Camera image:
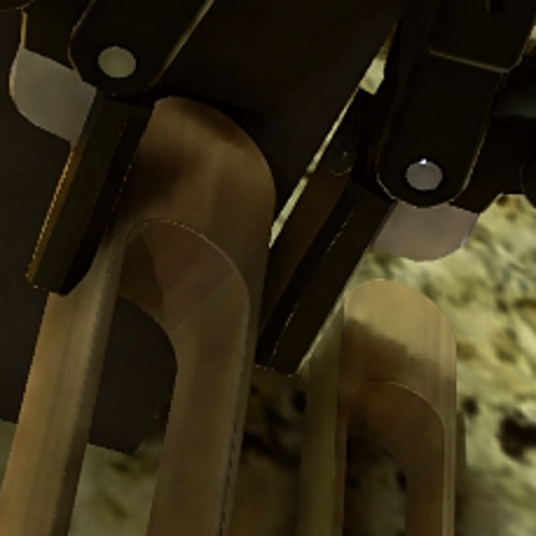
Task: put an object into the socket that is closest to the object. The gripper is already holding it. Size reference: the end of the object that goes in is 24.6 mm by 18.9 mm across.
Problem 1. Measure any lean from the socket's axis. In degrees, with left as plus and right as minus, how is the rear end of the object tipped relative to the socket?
+4°
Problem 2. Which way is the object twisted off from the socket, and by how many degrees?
Clockwise, 12°
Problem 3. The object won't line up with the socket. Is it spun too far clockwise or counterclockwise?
It's spun 12° too far clockwise.
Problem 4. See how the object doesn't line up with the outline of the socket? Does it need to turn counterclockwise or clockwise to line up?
counterclockwise
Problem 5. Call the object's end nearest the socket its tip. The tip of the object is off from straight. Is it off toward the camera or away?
away
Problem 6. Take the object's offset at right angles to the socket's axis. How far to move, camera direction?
3.3 mm away from the camera.
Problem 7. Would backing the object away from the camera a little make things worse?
No
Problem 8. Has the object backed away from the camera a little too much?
No
